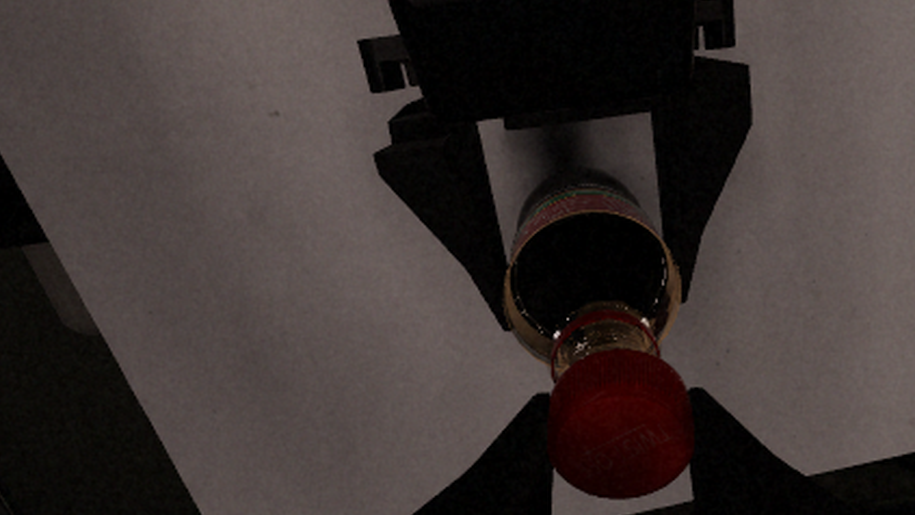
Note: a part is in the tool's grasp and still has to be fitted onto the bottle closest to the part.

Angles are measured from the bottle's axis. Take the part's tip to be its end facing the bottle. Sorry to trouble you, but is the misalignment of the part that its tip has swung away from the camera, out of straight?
No
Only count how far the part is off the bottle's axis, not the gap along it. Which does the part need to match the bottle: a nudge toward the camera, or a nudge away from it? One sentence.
It needs a nudge away from the camera.
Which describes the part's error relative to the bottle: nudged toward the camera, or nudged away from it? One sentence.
It's nudged toward the camera.
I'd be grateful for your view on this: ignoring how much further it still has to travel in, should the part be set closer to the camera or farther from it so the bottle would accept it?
farther
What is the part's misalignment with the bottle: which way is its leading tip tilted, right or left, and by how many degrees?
Right, 6.0 degrees
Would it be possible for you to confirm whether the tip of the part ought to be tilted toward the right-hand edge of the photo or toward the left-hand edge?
It ought to be tilted toward the left-hand edge.
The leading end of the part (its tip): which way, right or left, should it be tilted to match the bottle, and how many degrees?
Left, 6.0°
